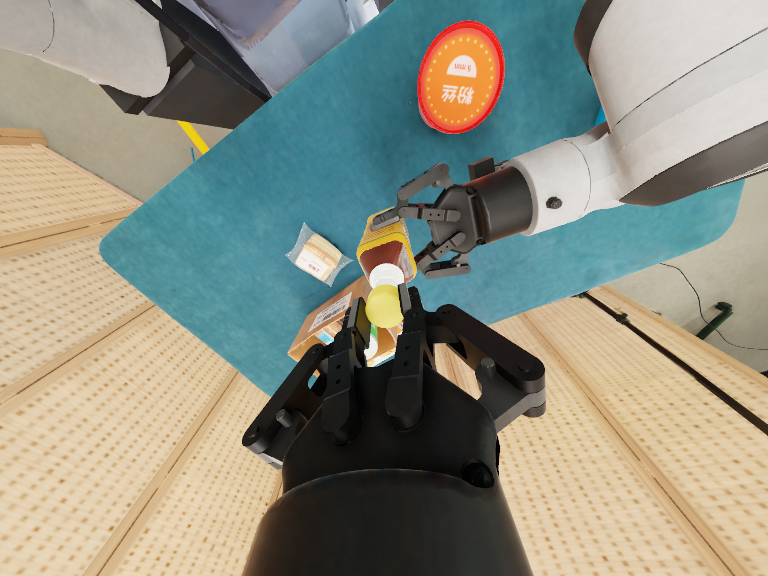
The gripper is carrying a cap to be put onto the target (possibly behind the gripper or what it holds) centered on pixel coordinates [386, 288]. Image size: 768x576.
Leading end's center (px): (386, 301)
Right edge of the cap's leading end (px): (405, 302)
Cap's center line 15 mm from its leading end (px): (385, 310)
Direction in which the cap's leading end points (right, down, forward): [0.07, -0.37, 0.93]
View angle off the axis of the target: 30°
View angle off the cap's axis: 25°
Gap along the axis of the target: 17 mm
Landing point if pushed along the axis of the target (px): (386, 290)
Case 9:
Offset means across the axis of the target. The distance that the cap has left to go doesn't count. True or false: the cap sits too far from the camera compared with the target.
True
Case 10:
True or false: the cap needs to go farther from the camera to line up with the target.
False
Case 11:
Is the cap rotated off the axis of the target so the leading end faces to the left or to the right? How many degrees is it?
Right, 3°
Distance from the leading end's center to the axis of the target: 2 mm
